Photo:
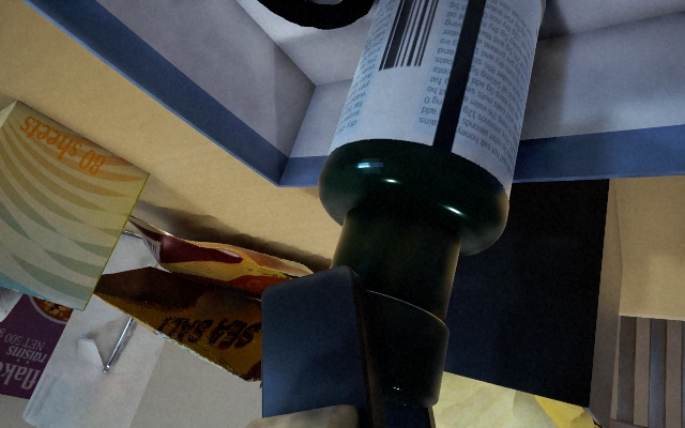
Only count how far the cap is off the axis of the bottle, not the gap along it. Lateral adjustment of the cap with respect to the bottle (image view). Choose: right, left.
Right
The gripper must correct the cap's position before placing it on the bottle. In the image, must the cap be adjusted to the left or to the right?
To the right
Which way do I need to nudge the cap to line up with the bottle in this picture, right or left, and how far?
Right, 2.8 mm
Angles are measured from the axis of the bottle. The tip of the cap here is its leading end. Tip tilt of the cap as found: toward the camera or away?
As found, the tip is tilted 3.6° away from the camera.
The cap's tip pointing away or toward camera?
away
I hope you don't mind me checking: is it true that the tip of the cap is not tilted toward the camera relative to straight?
Yes
